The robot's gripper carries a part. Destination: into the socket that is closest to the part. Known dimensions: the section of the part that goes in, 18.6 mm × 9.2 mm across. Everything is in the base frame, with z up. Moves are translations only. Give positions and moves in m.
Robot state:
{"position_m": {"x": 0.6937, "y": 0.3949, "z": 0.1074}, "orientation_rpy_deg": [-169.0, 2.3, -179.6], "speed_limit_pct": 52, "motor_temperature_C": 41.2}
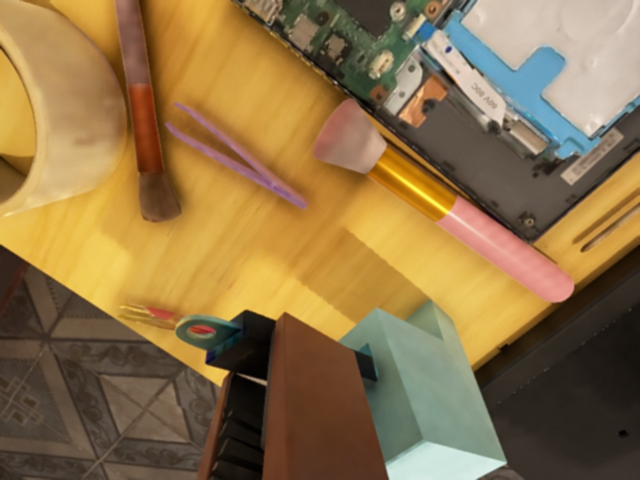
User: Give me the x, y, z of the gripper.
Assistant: {"x": 0.6937, "y": 0.3949, "z": 0.1074}
